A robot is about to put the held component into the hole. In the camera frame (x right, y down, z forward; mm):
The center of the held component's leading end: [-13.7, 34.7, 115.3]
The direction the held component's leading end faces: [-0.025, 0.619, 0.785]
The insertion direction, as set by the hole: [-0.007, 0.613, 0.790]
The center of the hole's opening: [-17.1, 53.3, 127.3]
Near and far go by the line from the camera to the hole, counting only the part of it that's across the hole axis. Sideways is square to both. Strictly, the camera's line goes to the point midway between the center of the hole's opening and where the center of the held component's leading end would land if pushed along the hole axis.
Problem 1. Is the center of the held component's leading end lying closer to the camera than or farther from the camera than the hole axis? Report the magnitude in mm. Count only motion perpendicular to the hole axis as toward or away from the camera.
farther, 5.8 mm
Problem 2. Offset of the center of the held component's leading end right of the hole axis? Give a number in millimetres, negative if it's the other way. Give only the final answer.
5.6
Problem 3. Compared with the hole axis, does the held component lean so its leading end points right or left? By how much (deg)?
left, 1 deg
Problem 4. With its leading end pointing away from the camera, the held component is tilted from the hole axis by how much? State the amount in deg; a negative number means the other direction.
0
